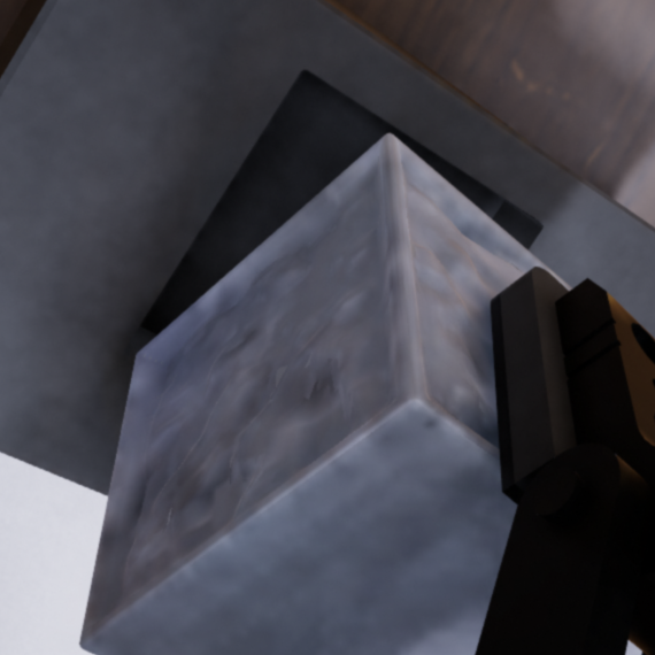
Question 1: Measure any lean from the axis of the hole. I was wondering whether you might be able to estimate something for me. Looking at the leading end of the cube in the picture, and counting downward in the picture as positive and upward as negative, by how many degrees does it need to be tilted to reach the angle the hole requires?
+17°
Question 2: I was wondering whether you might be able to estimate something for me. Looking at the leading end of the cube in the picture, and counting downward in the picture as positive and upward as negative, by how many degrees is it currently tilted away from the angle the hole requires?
-17°
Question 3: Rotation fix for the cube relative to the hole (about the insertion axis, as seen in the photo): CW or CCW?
CCW
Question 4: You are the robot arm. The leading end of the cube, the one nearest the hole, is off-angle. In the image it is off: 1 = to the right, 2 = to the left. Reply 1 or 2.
1
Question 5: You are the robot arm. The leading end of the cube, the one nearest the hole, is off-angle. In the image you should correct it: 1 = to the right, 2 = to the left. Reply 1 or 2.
2
